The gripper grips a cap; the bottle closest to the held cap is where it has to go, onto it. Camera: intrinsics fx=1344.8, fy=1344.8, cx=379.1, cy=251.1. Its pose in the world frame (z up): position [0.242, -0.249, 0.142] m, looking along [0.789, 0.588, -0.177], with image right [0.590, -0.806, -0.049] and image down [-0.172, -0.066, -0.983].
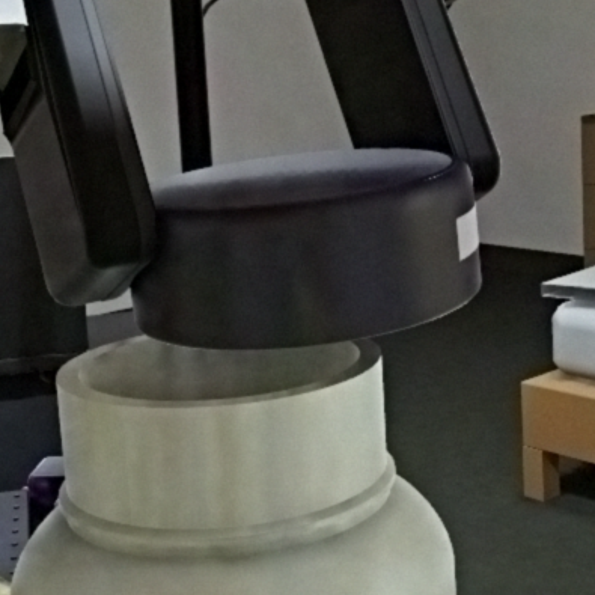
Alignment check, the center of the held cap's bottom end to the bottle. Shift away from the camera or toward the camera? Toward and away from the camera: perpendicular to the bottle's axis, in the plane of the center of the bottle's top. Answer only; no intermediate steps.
Toward

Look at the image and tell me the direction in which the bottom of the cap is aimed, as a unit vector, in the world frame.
[0.06, -0.02, -1.00]

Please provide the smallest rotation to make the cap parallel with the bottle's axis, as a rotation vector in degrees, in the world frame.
[1, 3, 0]

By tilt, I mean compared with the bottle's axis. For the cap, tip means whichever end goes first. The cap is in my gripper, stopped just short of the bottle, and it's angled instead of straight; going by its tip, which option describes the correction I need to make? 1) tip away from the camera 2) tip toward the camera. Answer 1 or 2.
2

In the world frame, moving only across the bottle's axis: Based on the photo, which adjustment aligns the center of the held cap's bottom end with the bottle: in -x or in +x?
-x

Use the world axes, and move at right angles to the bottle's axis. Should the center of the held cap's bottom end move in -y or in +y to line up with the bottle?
+y

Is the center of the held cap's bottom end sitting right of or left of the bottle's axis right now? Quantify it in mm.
Right, 10 mm

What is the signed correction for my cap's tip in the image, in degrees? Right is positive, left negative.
-3°

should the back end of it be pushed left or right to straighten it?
right
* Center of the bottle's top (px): (220, 360)
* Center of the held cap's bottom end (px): (309, 301)
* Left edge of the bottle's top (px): (55, 372)
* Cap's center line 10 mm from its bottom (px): (299, 216)
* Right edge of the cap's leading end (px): (479, 280)
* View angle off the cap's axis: 76°
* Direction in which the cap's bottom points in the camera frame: [0.10, 0.97, 0.21]
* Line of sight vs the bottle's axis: 76°
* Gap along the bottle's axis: 5 mm
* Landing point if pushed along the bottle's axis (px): (311, 342)
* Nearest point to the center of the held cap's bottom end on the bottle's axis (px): (217, 317)
